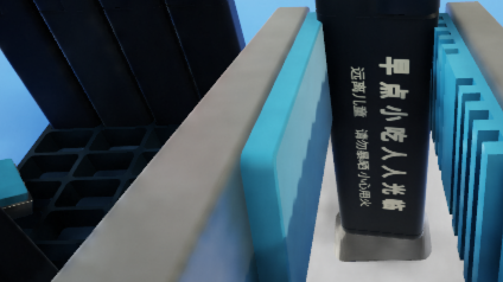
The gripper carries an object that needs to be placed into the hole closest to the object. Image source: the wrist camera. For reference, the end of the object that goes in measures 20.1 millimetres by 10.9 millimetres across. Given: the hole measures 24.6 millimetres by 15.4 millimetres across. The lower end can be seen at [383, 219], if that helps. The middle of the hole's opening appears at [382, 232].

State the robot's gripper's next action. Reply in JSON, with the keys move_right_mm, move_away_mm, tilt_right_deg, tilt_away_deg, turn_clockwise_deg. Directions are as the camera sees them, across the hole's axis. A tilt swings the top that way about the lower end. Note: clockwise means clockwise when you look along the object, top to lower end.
{"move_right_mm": -0.4, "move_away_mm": -0.1, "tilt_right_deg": -1, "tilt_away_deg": -1, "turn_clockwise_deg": -7}

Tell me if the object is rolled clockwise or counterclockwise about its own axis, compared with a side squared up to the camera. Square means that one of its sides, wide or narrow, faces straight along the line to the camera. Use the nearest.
Clockwise

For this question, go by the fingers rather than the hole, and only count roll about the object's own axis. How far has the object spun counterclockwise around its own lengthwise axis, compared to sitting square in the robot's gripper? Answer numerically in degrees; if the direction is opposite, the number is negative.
-7

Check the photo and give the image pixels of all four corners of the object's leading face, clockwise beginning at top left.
[346, 197], [424, 204], [422, 243], [339, 234]

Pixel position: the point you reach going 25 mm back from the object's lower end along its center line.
[381, 151]

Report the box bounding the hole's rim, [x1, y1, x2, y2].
[332, 206, 433, 262]

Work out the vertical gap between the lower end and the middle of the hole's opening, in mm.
5.9 mm

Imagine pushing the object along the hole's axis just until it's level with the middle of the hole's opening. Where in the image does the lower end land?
[383, 232]
